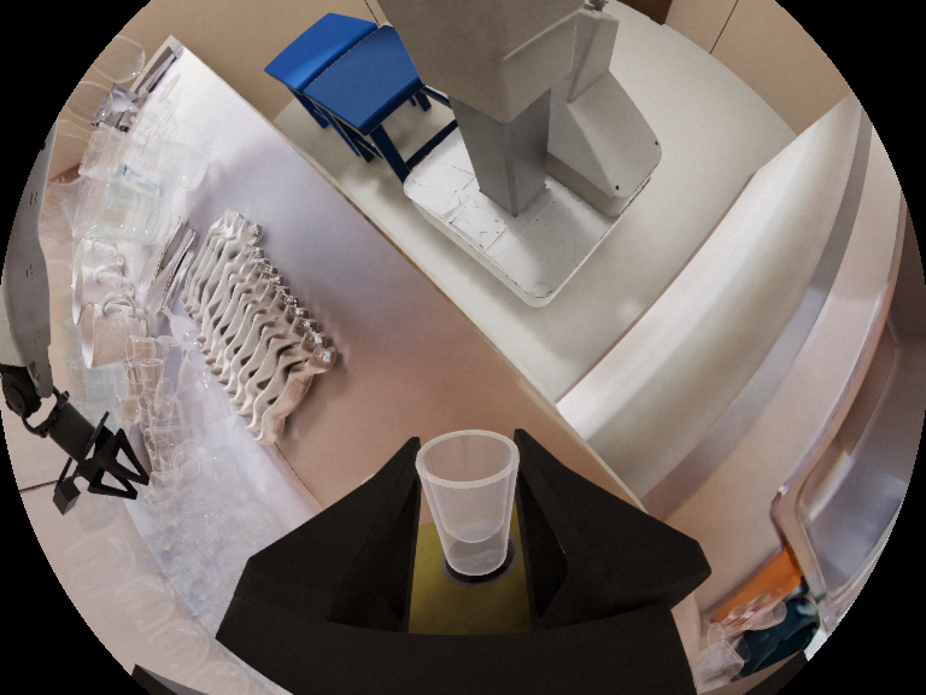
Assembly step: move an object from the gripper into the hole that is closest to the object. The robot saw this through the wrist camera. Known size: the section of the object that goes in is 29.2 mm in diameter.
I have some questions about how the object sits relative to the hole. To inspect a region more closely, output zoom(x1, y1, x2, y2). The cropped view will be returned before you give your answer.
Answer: zoom(320, 390, 570, 640)
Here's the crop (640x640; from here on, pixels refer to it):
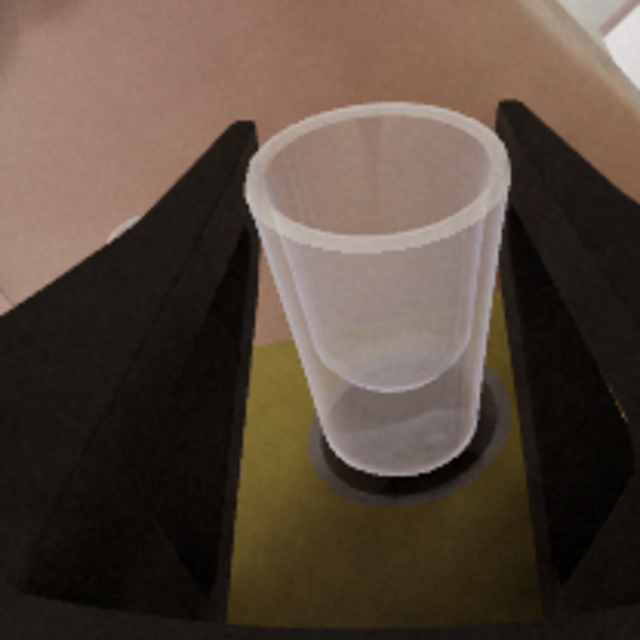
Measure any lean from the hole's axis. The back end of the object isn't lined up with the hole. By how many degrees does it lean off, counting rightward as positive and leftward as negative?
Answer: +11°
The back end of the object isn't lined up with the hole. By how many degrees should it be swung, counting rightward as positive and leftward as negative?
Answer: -11°
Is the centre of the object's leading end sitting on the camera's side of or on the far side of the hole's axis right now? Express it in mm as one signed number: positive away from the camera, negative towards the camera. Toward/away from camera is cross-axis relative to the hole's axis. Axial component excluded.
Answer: -3.5
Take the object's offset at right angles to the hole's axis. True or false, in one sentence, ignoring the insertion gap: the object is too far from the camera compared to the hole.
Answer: False, it is not too far from the camera.
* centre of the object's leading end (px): (400, 420)
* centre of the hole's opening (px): (408, 423)
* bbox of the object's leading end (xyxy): [323, 368, 477, 479]
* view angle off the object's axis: 40°
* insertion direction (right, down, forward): [0.27, 0.93, 0.24]
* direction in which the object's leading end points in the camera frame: [0.08, 0.97, 0.23]
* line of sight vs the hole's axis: 40°
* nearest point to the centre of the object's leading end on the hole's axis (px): (399, 404)
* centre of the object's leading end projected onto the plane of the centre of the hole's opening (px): (408, 440)
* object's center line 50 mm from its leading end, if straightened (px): (300, 183)
